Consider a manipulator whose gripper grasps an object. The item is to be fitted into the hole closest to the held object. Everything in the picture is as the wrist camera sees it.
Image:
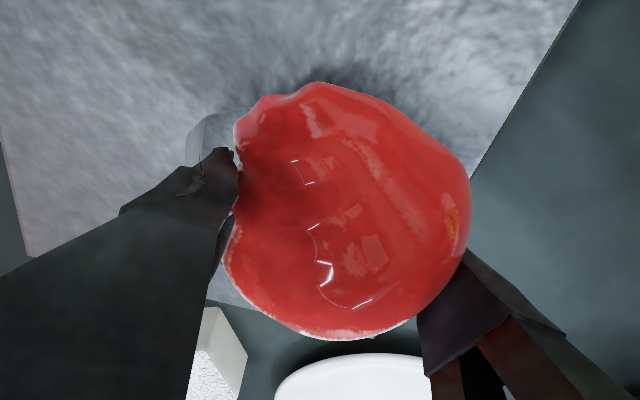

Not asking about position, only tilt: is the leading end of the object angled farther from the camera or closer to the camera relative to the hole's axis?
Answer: closer
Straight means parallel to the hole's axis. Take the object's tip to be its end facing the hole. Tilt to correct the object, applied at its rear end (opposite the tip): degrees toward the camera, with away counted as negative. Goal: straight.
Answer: 4°
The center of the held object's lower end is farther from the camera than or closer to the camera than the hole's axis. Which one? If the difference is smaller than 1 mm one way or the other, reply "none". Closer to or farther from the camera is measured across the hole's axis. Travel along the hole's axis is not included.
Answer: closer
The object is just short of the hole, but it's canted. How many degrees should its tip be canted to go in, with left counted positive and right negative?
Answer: -7°
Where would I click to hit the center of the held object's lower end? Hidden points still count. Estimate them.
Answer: [332, 198]
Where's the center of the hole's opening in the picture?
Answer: [268, 206]
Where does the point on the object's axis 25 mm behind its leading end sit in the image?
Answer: [336, 300]
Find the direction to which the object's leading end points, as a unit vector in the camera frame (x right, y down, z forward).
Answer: [-0.01, -0.70, 0.71]
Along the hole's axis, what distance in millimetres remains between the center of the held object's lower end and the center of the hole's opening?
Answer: 13.9 mm
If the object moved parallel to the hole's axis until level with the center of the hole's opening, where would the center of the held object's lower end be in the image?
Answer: [336, 161]
